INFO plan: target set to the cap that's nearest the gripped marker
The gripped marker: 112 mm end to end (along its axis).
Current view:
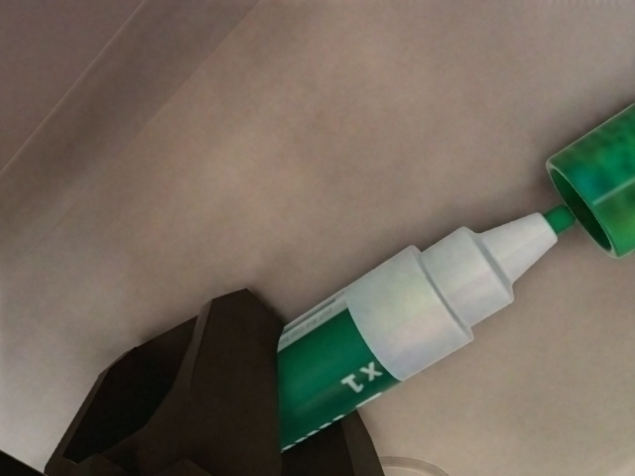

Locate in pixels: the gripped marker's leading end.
(570, 212)
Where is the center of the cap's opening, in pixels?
(579, 209)
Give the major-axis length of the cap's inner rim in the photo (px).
101
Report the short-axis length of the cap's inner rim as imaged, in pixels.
15
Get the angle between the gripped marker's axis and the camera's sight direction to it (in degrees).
82
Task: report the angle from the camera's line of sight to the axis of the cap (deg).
82
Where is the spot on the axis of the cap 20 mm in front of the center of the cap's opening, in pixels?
(458, 282)
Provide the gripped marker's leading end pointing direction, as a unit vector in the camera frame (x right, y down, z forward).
[0.80, -0.55, -0.23]
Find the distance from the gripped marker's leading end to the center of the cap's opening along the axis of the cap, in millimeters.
1
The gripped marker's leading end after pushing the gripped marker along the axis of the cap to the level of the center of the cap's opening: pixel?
(576, 208)
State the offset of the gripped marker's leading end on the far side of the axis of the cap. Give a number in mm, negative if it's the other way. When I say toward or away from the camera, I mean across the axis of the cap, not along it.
2
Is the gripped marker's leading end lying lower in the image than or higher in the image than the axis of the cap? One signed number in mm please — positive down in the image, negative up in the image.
0
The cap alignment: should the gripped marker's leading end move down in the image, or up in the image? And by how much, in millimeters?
0 mm
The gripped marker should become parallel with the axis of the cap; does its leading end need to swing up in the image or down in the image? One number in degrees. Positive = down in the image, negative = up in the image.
1
